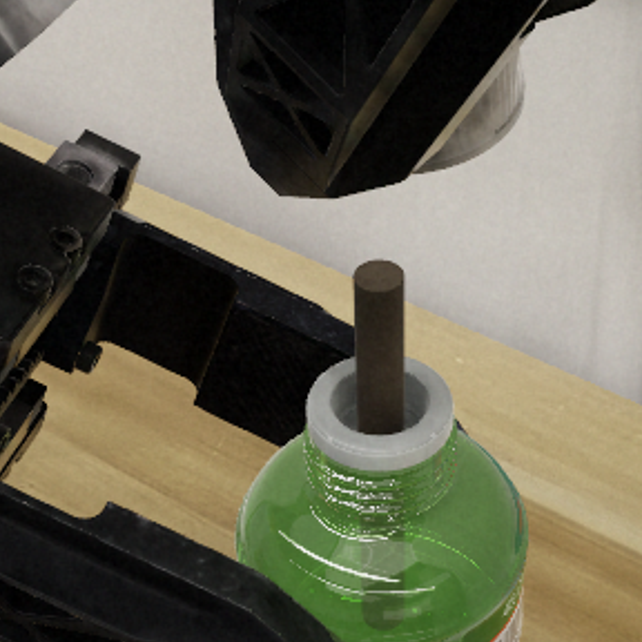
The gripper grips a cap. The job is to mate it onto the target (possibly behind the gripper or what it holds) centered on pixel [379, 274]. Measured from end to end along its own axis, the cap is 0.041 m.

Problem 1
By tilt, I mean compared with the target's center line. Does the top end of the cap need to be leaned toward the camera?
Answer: No
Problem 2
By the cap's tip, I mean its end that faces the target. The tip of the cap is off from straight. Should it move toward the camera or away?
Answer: toward
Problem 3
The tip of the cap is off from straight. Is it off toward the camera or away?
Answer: away
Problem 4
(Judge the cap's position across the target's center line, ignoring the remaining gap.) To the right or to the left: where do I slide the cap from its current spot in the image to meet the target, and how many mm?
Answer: To the left, 4.0 mm
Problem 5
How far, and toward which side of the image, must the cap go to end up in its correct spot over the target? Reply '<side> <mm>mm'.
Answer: left 4.0mm
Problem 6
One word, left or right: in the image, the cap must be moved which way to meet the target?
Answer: left
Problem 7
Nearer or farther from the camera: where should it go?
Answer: farther
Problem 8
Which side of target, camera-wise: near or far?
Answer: Near.
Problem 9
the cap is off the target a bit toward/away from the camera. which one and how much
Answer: toward, 2.5 mm
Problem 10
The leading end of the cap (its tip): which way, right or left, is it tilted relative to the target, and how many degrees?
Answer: Right, 5.4°
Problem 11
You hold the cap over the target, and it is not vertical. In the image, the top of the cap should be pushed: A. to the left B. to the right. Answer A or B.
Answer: B
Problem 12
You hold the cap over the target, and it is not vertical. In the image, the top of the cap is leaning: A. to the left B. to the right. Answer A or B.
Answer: A
